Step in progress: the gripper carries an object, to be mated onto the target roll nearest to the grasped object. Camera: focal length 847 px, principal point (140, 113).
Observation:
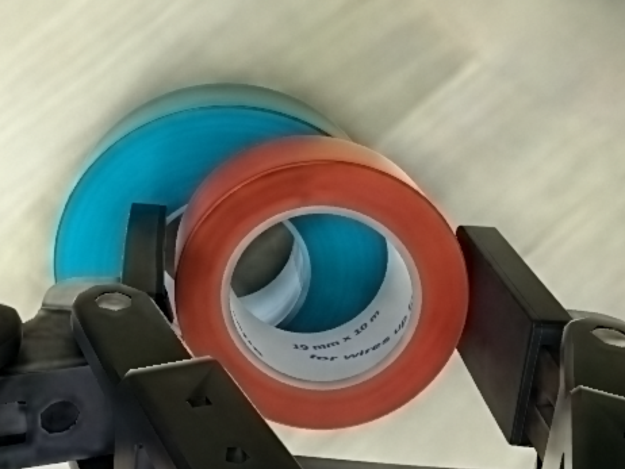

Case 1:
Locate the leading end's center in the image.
(305, 257)

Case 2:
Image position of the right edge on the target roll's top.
(404, 249)

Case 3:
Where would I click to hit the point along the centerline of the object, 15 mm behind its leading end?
(316, 288)

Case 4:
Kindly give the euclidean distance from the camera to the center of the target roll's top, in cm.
18.0 cm

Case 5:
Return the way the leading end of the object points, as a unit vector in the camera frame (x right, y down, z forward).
[0.06, -0.21, 0.98]

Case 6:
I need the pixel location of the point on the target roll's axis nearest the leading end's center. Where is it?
(226, 278)

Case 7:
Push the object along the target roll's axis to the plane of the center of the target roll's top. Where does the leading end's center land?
(304, 253)

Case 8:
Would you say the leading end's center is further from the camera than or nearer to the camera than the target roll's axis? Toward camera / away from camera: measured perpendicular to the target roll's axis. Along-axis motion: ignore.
nearer

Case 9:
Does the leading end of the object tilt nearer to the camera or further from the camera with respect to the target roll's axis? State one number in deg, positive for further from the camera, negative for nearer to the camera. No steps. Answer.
3

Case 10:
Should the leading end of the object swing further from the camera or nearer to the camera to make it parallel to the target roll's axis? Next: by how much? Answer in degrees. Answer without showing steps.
nearer, 3°

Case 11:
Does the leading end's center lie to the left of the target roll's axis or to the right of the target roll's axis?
right

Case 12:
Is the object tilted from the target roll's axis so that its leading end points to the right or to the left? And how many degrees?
left, 1°
